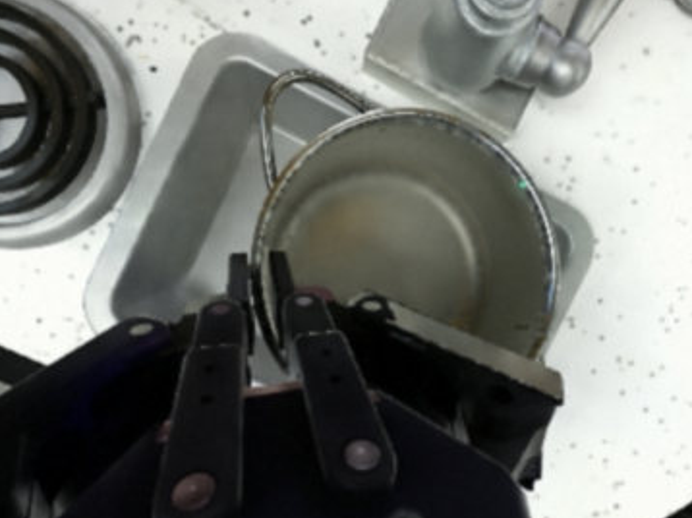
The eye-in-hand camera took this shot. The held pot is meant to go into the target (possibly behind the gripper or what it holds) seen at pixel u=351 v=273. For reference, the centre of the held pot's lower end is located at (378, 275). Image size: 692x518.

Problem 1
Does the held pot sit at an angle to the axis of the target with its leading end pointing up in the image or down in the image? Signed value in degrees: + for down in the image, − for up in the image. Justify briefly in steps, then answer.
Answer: Leading end at (378, 275)
50 mm back along its center line: (411, 272)
If it were straight, that would be at (390, 281)
The difference has a component of 8.6 px up in the image
At about 2.39 px/mm, that's 8.6 / 2.39 = 3.6 mm
Its tail end leans asin(3.6 / 50) = 4° that way, so its leading end points down in the image
Final answer: 4
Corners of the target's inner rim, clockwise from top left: (225, 50), (580, 236), (462, 471), (103, 314)
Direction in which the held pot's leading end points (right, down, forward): [-0.26, 0.00, 0.96]
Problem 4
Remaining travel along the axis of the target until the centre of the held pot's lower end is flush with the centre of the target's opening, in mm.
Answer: Unclear when looking along the axis: about 2 to 26 mm. A look from the side would help.
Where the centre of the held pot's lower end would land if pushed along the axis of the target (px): (376, 274)
